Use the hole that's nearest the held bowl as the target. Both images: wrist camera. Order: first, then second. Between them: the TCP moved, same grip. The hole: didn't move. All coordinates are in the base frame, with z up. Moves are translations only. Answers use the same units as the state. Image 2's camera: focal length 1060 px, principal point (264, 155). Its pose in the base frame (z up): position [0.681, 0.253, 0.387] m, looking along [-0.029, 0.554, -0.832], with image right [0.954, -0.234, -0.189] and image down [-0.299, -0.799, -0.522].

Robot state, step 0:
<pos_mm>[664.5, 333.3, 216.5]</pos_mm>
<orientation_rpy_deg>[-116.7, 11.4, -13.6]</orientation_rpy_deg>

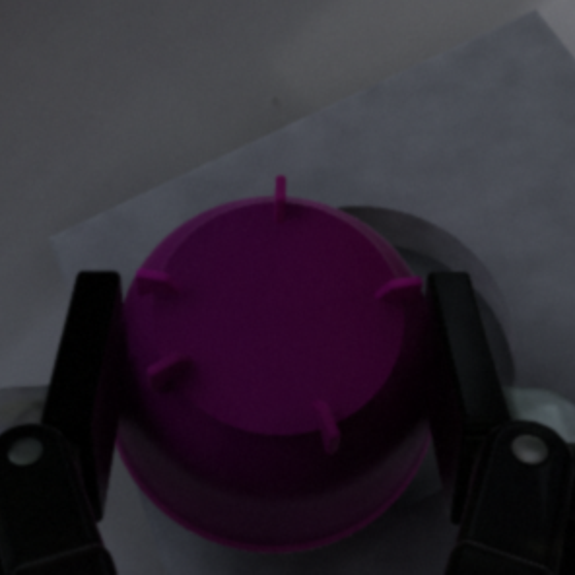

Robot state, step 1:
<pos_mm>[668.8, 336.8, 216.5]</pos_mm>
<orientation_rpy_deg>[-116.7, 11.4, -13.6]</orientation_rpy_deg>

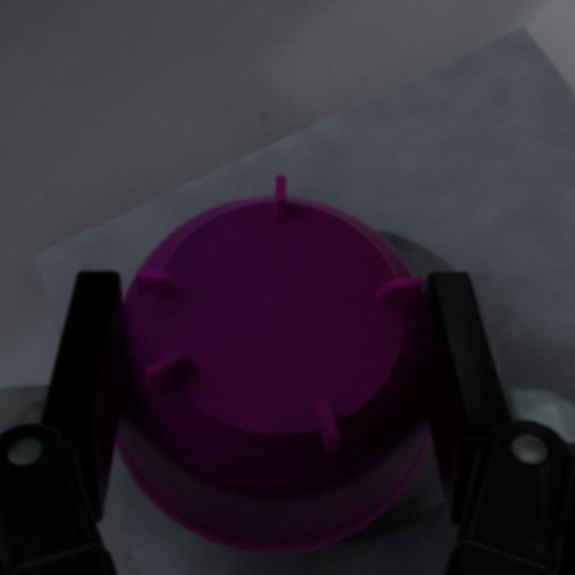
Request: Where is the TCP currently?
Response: [668.8, 336.8, 216.5]

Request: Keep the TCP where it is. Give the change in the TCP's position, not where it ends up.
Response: [0.0, 0.0, 0.0]
